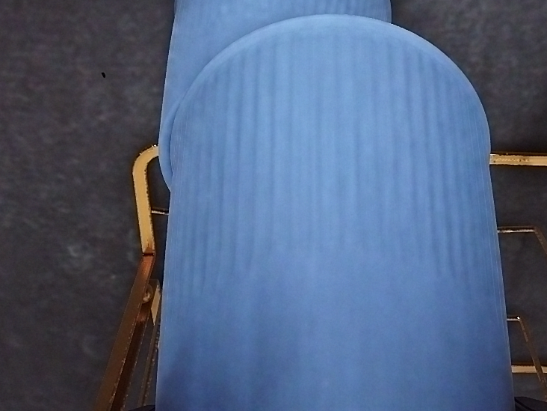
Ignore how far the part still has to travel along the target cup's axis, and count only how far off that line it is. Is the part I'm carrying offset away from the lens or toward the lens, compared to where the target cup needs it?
It's offset toward the lens.

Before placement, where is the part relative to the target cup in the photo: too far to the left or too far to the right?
It's too far to the right.

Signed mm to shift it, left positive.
18.7 mm

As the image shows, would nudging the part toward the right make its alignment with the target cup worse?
Yes
